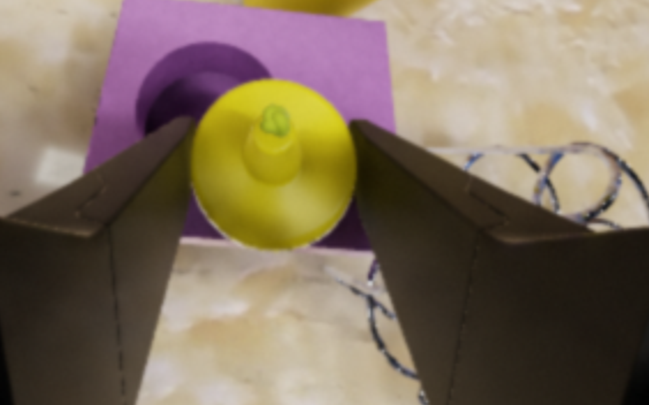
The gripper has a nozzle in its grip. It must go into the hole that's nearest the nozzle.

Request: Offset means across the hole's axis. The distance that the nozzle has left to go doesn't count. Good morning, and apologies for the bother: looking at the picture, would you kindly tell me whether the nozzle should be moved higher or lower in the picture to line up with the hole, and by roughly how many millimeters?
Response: Higher, by 19 mm
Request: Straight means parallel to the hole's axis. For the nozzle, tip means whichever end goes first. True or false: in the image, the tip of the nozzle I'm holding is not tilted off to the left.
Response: True
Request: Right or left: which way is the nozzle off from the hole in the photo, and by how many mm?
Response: Right, 16 mm
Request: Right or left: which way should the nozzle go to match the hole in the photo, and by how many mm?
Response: Left, 16 mm
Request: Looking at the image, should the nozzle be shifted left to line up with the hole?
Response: Yes
